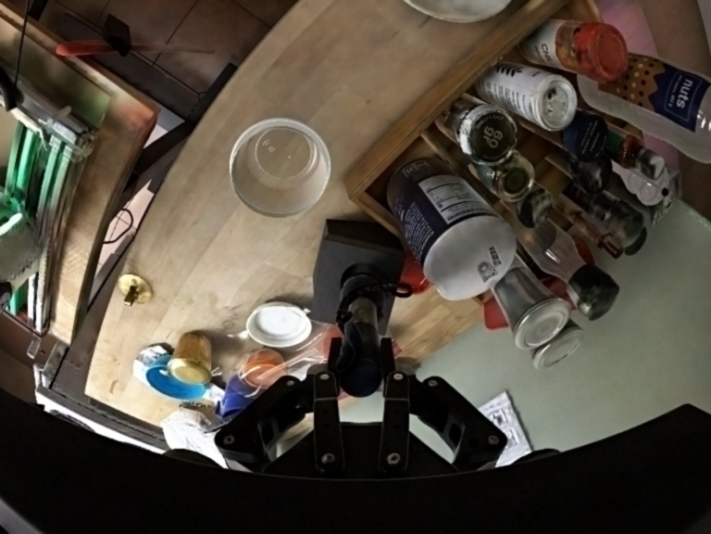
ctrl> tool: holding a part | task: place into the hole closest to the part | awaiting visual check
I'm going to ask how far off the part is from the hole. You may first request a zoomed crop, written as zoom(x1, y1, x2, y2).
zoom(310, 220, 470, 380)
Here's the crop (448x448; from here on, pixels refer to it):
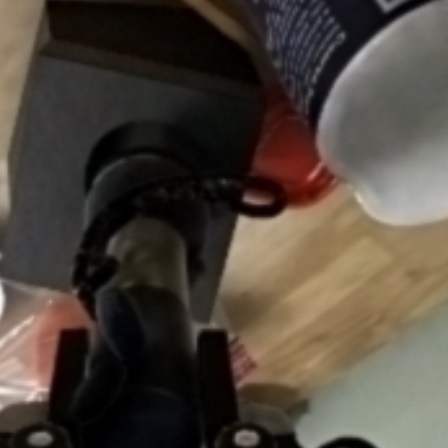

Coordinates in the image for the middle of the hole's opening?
(149, 183)

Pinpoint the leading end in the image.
(147, 200)

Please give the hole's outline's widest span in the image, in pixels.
132 px

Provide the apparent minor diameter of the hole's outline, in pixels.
123 px

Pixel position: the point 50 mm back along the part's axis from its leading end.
(146, 258)

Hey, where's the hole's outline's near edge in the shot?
(161, 120)

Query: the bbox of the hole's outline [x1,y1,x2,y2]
[84, 119, 215, 243]

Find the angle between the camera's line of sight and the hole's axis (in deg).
20.2°

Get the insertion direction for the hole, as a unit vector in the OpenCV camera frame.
[0.09, -0.29, 0.95]

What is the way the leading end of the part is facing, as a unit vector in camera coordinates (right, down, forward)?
[0.03, -0.29, 0.96]

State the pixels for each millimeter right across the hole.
2.7

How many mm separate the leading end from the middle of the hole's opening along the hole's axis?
Unclear at this size: probably 0 to 28 mm. A closer look would settle it.

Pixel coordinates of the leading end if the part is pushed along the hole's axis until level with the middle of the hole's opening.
(149, 190)

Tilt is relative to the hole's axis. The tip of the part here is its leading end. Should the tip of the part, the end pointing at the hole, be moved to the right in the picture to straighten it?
Yes

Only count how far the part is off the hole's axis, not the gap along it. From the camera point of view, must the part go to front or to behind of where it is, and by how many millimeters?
To front, 3.1 mm

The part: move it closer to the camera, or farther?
Closer
